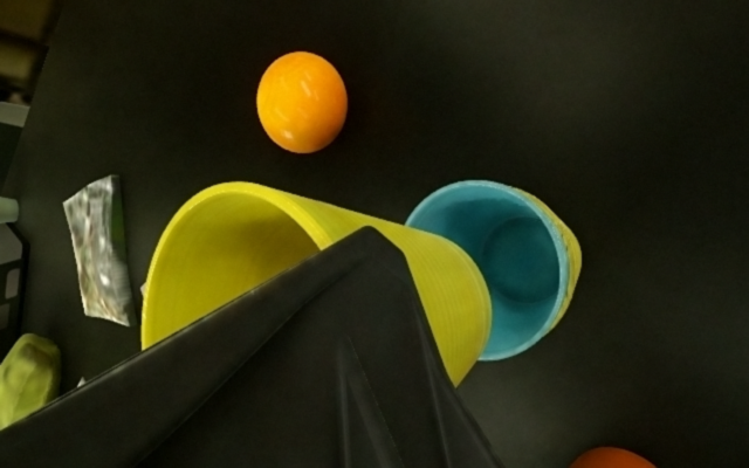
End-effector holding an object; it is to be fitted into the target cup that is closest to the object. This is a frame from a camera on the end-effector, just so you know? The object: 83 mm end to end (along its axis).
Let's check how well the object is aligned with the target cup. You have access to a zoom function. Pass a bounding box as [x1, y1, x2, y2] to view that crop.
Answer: [250, 88, 630, 468]
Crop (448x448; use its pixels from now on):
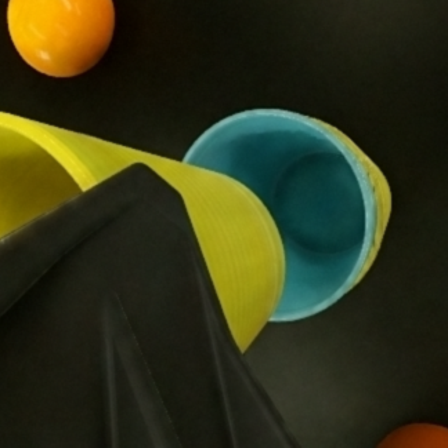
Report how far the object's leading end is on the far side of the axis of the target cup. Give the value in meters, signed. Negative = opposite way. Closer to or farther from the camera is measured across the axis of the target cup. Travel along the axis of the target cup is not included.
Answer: +0.0070
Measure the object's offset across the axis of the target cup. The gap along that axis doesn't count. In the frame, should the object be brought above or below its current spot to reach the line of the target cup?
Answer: Above
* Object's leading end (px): (202, 256)
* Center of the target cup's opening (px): (259, 214)
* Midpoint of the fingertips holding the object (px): (135, 190)
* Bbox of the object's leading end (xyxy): [133, 170, 287, 344]
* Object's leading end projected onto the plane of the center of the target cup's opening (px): (248, 243)
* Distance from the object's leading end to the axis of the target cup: 0.0115 m
